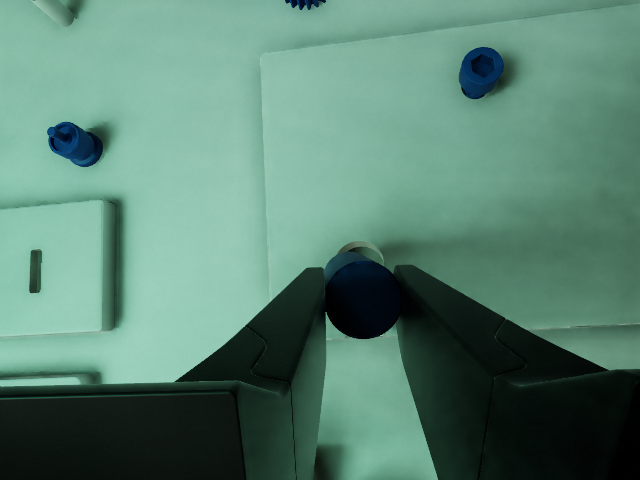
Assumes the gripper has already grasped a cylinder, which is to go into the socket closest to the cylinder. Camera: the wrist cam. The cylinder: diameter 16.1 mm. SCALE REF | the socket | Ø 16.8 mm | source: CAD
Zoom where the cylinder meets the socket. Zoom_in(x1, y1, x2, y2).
zoom_in(260, 200, 400, 340)
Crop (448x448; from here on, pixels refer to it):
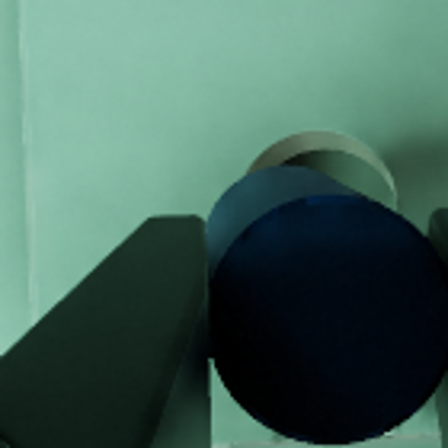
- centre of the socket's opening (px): (316, 211)
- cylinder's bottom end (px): (286, 249)
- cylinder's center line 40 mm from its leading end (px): (320, 302)
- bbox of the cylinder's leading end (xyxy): [201, 165, 370, 334]
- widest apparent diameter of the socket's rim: 162 px
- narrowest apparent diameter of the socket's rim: 159 px
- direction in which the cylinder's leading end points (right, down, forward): [0.00, -0.02, 1.00]
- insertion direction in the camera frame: [0.14, 0.15, 0.98]
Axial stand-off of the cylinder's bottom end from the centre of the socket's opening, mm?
Unclear from nearly end-on: roughly 1 to 18 mm. A side view would help.
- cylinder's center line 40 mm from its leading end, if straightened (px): (237, 209)
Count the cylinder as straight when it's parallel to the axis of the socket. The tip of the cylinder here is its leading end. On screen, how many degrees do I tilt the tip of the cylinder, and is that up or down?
9°, down
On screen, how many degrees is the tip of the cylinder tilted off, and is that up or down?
9°, up
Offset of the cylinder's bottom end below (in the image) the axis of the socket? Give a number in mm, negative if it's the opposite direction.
+5.0
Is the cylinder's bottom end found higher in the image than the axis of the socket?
no
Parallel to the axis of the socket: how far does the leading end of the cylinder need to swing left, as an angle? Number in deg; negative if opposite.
-8
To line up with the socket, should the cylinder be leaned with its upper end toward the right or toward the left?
Its upper end should be leaned toward the left.
